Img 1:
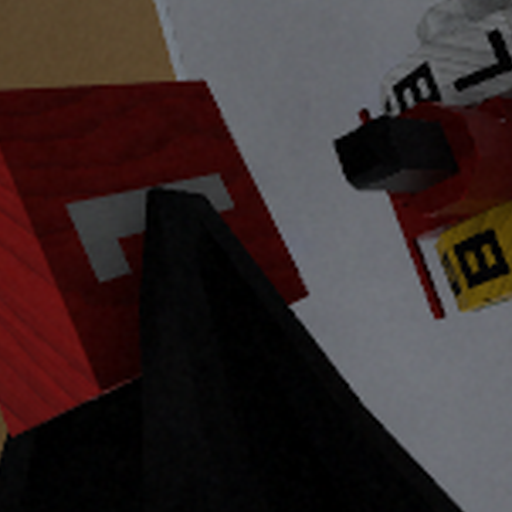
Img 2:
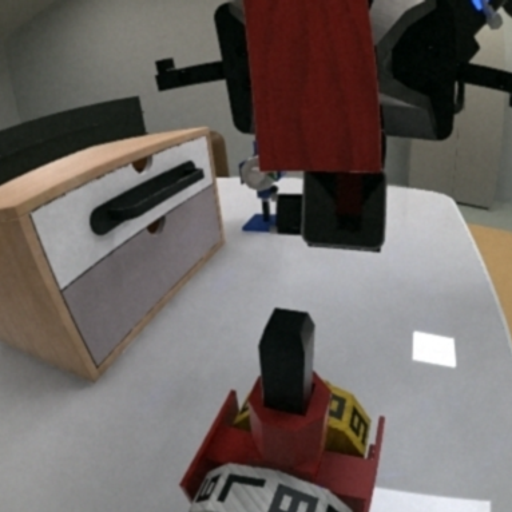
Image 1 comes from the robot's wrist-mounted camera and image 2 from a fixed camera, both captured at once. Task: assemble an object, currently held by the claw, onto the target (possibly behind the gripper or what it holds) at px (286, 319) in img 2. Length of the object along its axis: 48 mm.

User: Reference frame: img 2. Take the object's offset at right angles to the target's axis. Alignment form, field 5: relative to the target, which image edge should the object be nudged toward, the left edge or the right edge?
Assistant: Left edge
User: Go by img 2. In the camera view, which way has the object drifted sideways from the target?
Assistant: To the right
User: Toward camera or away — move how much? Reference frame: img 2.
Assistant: 6.0 mm toward the camera.
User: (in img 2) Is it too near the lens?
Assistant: No
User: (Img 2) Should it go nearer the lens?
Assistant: Yes
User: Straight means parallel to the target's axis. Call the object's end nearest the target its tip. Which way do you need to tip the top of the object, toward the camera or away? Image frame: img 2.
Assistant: toward
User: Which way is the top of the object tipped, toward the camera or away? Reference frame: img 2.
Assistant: away
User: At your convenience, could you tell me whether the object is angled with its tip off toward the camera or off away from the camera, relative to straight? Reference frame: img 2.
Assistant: Toward
